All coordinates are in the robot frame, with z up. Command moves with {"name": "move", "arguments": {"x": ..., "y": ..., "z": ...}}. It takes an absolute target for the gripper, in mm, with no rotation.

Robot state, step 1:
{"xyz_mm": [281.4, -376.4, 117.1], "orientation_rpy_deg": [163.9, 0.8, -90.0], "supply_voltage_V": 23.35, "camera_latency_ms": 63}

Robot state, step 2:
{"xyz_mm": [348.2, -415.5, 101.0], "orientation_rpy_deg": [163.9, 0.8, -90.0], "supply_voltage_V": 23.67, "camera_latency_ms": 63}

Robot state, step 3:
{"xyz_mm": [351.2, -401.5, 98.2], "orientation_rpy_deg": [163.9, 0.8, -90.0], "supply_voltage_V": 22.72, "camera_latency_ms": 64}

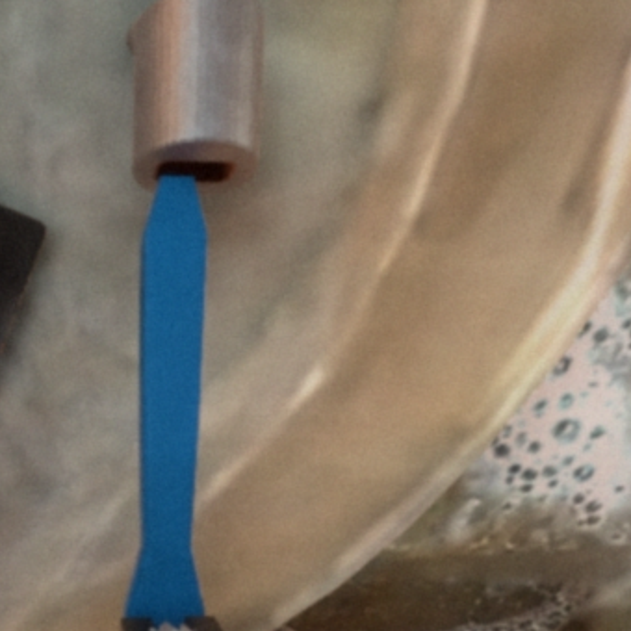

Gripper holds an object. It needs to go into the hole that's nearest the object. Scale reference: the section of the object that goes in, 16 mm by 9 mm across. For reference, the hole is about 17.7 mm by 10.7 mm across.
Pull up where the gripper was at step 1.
[281.4, -376.4, 117.1]
